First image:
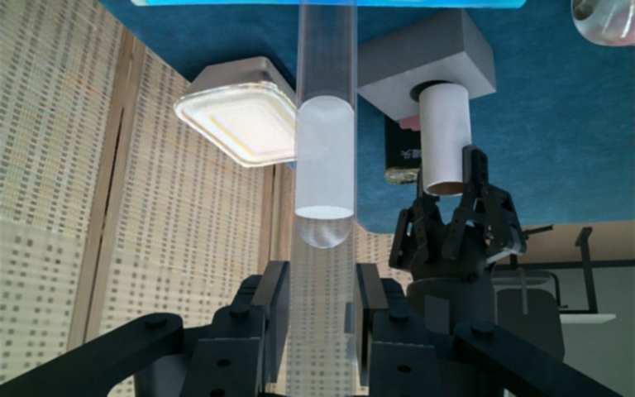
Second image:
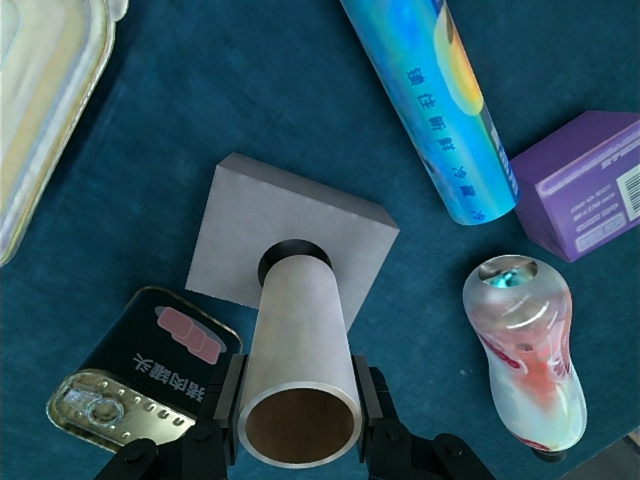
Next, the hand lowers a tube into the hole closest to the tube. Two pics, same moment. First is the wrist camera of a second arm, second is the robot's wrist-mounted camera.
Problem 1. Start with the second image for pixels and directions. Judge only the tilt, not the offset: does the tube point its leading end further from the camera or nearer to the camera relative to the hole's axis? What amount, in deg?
0.1° further
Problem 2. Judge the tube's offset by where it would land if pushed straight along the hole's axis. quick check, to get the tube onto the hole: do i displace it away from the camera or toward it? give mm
toward the camera, 9 mm
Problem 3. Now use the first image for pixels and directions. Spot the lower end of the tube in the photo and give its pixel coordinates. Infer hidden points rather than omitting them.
(443, 95)
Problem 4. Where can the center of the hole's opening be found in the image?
(433, 92)
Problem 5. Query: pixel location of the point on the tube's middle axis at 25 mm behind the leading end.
(444, 118)
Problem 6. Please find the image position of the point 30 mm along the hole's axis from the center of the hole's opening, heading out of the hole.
(435, 120)
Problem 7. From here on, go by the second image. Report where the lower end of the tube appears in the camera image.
(300, 287)
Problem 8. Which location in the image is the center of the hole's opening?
(295, 273)
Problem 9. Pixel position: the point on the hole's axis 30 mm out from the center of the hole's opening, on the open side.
(294, 300)
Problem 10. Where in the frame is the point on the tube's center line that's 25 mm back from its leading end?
(300, 311)
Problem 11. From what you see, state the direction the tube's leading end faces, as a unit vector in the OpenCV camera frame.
[-0.05, -0.40, 0.92]
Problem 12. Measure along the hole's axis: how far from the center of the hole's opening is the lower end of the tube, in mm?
2 mm
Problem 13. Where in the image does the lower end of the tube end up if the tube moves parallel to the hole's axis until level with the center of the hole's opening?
(300, 286)
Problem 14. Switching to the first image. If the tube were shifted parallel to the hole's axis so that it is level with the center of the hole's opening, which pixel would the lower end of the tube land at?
(443, 93)
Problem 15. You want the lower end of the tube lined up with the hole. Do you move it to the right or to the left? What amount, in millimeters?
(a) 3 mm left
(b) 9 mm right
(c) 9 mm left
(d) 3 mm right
c
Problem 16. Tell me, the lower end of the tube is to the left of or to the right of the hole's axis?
Right
